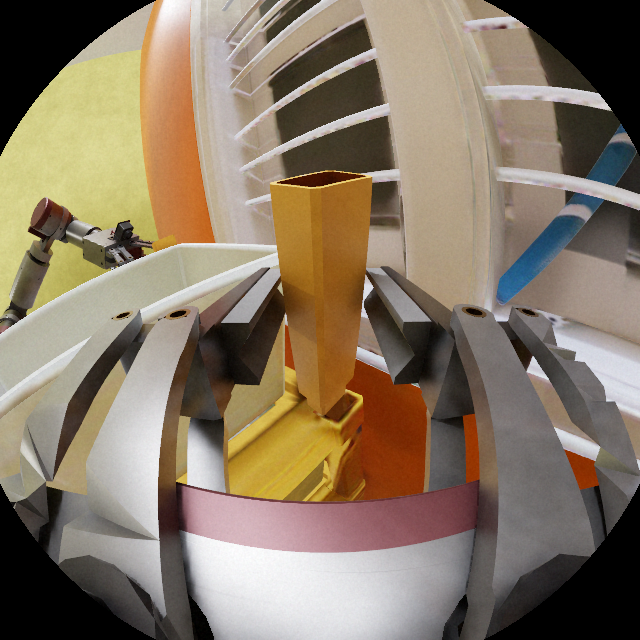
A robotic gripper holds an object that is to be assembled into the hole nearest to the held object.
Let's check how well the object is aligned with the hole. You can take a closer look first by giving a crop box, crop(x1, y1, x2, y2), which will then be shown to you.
crop(210, 250, 450, 490)
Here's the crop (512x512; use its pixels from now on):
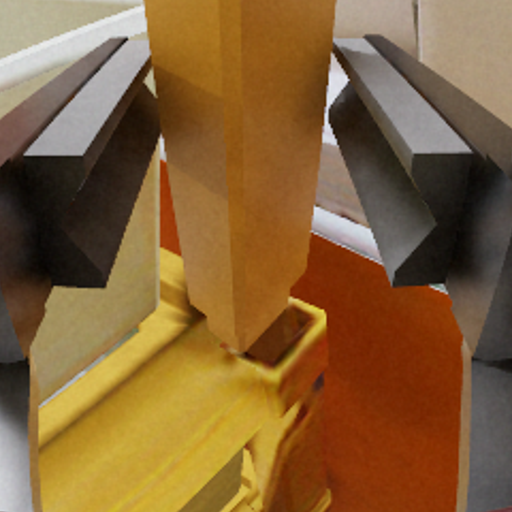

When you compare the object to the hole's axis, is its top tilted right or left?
Right

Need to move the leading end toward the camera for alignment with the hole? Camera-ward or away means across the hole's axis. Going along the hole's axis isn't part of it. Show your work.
Leading end at [248, 314], hole at [272, 330]
Gap along the axis ≈ 16.3 mm
Pushed straight in, it lands at [254, 346]
Its miss has a component of 13.0 px toward the camera
Scale that way ≈ 2.0 px/mm
Offset = 13.0 / 2.0 = 6.5 mm
=> No

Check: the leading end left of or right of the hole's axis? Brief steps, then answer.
Leading end at [248, 314], hole at [272, 330]
Gap along the axis ≈ 16.3 mm
Pushed straight in, it lands at [254, 346]
Its miss has a component of 20.6 px left
Scale that way ≈ 2.8 px/mm
Offset = 20.6 / 2.8 = 7.4 mm
=> Left

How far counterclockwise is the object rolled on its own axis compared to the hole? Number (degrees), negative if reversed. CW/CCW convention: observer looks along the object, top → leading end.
-1

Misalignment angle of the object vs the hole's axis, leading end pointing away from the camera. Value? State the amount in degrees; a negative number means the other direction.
16

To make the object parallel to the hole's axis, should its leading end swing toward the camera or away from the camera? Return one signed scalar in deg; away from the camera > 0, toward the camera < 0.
-16
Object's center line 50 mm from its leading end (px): [248, 219]
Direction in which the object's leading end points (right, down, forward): [0.02, 0.74, 0.67]
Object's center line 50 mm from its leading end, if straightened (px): [226, 188]
